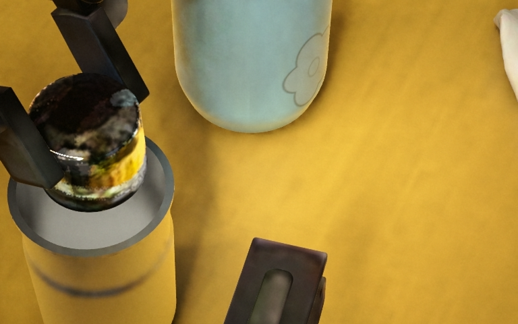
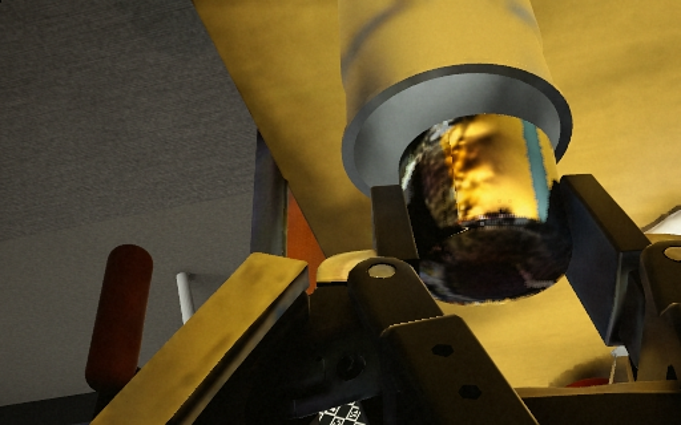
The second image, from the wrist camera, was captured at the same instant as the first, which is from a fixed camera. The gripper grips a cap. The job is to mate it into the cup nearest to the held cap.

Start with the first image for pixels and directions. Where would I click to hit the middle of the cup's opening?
(91, 188)

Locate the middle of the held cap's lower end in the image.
(93, 167)

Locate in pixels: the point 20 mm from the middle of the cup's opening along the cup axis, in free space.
(85, 153)

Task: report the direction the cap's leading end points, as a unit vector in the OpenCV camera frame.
[0.02, 0.57, 0.82]

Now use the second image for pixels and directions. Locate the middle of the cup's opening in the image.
(455, 145)

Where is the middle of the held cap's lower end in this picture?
(474, 163)

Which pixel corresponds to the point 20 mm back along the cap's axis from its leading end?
(483, 230)

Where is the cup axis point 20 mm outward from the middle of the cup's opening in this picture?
(467, 209)

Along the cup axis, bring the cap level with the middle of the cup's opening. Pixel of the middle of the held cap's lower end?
(470, 141)

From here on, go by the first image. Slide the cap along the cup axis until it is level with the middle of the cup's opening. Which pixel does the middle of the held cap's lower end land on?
(95, 180)

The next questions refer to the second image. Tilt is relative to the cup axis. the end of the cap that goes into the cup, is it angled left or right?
right

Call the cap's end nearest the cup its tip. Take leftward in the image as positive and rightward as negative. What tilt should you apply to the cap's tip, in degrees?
3°
